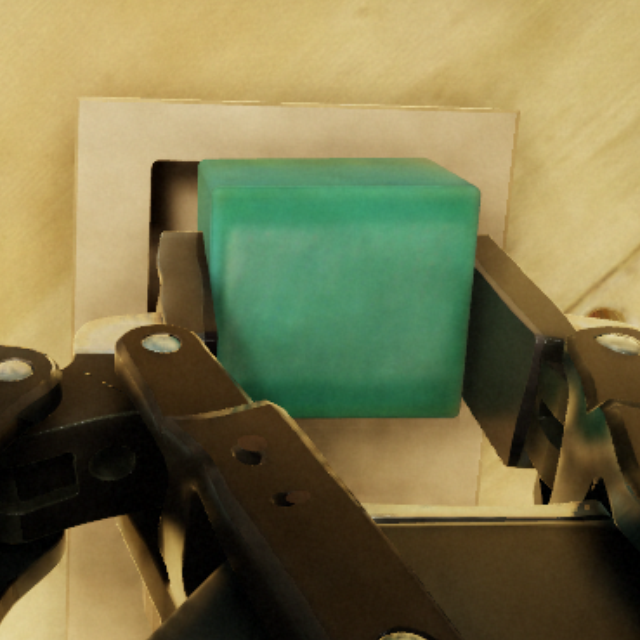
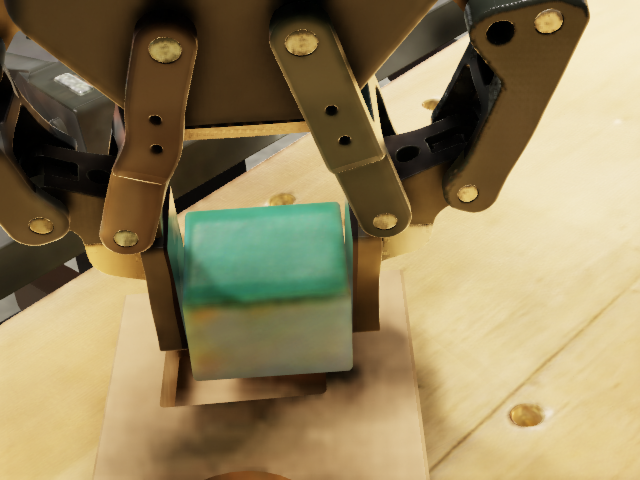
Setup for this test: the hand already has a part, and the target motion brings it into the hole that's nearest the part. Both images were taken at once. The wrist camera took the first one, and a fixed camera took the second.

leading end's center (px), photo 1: (308, 261)
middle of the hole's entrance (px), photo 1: (262, 271)
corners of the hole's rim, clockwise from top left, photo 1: (151, 159), (387, 166), (369, 380), (144, 371)
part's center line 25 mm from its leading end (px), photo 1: (340, 304)
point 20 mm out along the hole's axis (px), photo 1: (274, 294)
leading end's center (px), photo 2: (271, 327)
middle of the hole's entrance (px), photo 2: (244, 350)
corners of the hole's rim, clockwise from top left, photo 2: (170, 312), (323, 298), (326, 393), (158, 408)
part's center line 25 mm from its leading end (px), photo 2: (264, 252)
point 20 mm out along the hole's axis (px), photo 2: (233, 288)
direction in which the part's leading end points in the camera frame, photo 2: [0.04, 0.78, 0.63]
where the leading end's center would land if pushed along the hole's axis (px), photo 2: (273, 341)
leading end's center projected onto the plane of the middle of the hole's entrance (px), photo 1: (304, 257)
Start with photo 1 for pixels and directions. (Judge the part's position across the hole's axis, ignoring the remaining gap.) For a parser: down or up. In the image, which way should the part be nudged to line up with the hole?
down
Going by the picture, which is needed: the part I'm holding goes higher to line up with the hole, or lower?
lower
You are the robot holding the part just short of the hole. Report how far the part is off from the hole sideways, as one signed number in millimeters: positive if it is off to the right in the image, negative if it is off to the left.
+7.5 mm
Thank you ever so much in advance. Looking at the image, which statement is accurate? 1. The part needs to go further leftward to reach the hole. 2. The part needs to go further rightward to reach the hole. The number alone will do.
1
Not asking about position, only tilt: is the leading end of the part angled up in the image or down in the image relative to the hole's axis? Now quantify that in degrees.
up, 5°
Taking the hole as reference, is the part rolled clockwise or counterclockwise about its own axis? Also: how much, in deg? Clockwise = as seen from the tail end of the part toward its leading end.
counterclockwise, 2°
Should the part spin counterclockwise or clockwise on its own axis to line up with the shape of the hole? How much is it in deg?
clockwise, 2°
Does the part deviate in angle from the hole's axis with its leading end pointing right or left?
left
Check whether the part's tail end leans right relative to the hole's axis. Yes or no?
yes
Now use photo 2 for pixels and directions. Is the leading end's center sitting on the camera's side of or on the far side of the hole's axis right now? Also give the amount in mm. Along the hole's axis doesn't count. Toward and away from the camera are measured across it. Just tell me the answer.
far side, 2.0 mm
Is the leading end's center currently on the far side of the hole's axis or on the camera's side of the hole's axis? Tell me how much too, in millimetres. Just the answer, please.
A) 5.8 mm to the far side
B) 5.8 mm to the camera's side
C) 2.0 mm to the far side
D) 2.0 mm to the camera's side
C
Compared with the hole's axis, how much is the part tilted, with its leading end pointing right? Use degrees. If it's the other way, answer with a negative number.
-3
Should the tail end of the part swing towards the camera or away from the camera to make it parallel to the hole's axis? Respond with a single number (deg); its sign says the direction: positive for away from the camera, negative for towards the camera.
+5
